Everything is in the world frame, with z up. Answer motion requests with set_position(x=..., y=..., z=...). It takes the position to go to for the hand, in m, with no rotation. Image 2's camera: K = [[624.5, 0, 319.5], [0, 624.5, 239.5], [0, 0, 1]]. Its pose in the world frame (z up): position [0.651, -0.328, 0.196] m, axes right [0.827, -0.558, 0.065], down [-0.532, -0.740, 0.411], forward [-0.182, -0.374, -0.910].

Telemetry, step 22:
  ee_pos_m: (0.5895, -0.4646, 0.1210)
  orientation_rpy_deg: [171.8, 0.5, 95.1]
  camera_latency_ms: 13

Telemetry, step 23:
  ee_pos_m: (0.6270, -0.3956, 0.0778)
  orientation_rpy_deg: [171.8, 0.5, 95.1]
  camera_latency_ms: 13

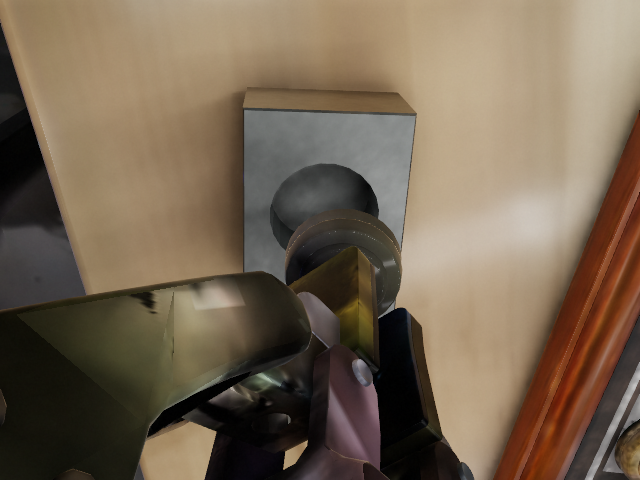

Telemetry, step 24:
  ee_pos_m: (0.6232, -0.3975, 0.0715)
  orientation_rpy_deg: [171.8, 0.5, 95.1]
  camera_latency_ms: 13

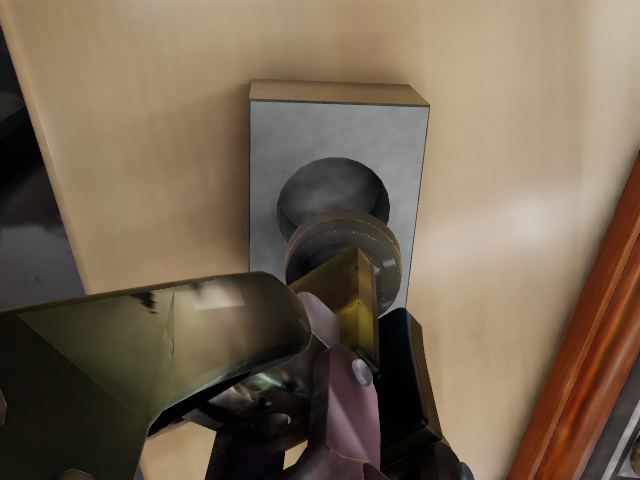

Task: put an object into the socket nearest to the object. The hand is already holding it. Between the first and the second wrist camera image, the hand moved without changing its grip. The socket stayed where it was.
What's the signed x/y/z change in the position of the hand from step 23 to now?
(-0.0038, -0.0019, -0.0063)
